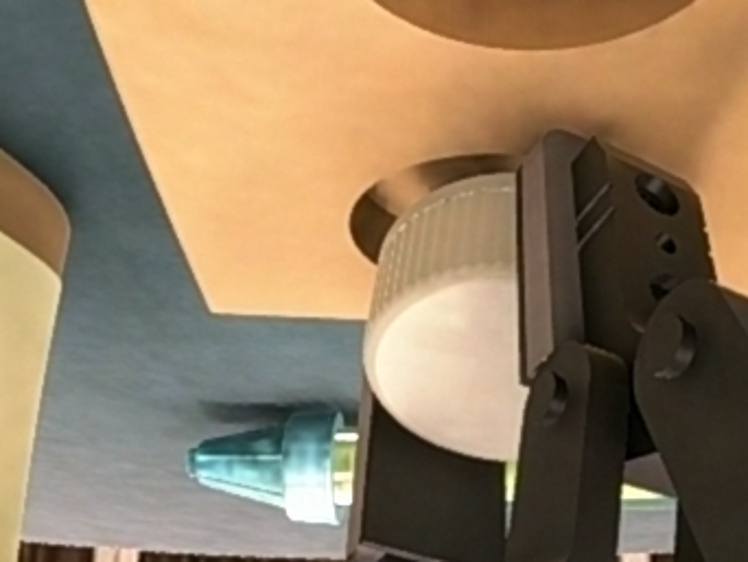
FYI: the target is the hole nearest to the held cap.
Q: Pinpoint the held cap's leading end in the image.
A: [518, 282]
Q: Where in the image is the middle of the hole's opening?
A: [493, 233]
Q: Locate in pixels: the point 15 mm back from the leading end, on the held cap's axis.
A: [513, 360]
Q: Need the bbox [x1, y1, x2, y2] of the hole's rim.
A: [349, 153, 636, 295]
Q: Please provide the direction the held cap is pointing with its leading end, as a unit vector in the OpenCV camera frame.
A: [0.00, -0.65, 0.76]
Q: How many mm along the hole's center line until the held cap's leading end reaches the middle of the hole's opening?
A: 8.8 mm
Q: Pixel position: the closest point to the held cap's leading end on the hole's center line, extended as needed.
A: [493, 285]
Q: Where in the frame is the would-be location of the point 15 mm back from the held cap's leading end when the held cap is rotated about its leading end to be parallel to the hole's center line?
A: [519, 378]
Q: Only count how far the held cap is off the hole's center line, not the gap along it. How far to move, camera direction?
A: 1.2 mm away from the camera.
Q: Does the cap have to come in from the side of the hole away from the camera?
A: No
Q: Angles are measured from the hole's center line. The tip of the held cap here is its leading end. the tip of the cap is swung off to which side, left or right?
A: right
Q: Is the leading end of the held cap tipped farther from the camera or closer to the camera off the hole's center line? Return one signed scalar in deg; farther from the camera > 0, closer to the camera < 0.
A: 19
